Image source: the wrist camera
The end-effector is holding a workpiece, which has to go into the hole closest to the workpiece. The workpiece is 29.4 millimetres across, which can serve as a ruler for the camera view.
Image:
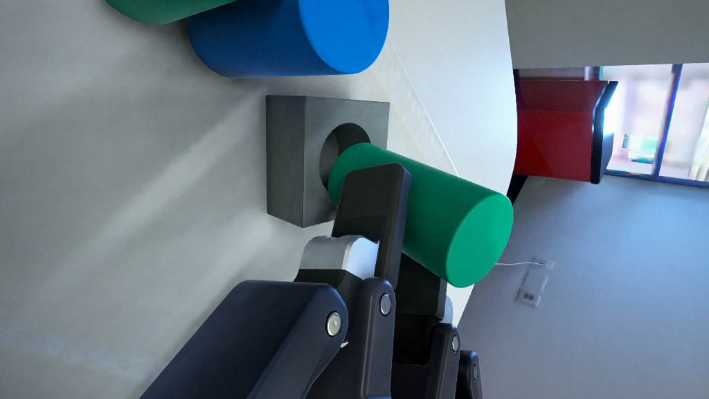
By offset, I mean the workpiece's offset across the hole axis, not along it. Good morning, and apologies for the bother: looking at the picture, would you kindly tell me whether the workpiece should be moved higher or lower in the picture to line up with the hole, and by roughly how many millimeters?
Higher, by 5.9 mm
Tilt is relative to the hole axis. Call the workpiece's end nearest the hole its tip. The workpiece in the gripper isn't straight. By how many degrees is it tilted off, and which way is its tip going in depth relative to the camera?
8°, tip away from the camera
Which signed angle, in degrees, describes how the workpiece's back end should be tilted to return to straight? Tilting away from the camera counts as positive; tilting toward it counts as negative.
+8°
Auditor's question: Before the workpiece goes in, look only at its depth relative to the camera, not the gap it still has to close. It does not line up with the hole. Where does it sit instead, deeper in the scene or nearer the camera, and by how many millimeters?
Deeper in the scene, 1.8 mm
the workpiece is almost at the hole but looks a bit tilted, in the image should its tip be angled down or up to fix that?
its tip should be angled down.
